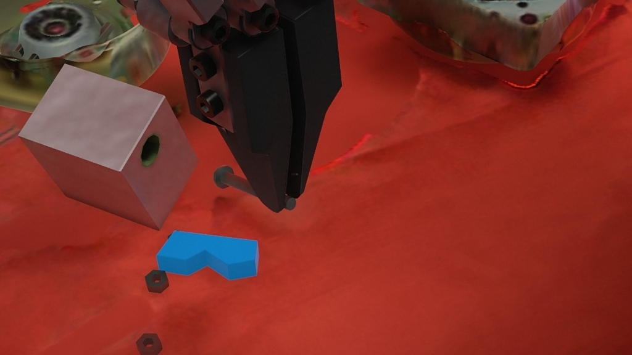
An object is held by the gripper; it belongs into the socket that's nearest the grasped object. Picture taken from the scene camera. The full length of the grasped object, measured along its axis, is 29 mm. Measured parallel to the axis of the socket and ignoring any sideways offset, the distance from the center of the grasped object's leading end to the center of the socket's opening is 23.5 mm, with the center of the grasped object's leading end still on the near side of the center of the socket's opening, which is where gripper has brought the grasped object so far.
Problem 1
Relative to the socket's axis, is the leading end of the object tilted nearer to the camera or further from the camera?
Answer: further
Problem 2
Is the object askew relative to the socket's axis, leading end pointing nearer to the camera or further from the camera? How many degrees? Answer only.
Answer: further, 24°
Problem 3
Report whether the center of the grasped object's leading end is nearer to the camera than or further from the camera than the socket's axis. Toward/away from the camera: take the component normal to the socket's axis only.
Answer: nearer
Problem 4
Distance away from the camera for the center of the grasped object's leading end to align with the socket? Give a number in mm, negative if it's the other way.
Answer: 3.0
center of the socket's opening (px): [150, 150]
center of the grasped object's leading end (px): [219, 175]
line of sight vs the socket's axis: 61°
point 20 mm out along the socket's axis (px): [213, 171]
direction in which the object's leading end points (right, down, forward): [-0.68, -0.25, 0.69]
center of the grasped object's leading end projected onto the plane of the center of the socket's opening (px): [145, 149]
